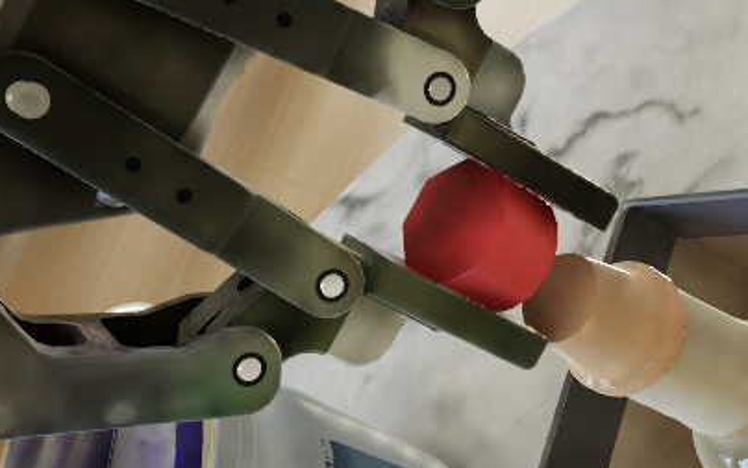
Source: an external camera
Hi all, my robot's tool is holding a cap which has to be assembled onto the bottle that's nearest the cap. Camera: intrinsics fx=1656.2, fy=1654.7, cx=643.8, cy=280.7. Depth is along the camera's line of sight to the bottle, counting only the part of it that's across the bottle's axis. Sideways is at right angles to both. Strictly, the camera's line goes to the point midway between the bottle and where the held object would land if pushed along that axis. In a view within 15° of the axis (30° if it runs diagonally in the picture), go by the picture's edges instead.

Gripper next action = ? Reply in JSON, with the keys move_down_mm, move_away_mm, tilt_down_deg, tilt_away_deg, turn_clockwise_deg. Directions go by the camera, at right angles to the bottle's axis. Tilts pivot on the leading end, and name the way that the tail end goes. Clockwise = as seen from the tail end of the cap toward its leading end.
{"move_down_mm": 3.2, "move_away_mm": -5.1, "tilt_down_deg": 1, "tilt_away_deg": -1, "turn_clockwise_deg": 0}
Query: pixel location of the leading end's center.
[506, 251]
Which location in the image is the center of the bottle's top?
[558, 297]
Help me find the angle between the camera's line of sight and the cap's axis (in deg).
46
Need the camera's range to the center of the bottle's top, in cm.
30.6 cm
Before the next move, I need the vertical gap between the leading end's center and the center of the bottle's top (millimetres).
12.5
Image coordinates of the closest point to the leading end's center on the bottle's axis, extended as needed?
[516, 276]
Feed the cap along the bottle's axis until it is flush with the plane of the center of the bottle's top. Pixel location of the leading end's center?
[548, 273]
